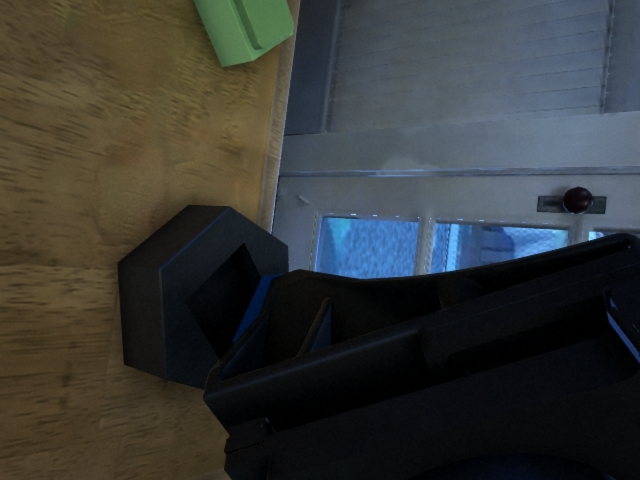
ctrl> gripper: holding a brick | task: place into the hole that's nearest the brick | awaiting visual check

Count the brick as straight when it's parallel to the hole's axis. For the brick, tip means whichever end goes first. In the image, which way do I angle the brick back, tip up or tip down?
Tip up

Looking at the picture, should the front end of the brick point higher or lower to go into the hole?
higher

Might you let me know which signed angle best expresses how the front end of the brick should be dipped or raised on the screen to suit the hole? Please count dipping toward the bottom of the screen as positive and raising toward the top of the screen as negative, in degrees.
-15°

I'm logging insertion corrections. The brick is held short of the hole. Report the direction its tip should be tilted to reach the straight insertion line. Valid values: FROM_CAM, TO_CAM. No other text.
FROM_CAM

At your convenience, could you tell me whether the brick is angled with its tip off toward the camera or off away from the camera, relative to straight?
Toward

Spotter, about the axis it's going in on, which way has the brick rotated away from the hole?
Counterclockwise

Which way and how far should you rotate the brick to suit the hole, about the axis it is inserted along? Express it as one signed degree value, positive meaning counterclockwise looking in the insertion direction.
-5°

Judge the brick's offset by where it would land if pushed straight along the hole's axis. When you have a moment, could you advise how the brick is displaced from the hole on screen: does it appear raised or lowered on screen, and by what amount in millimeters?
Lowered, 9 mm
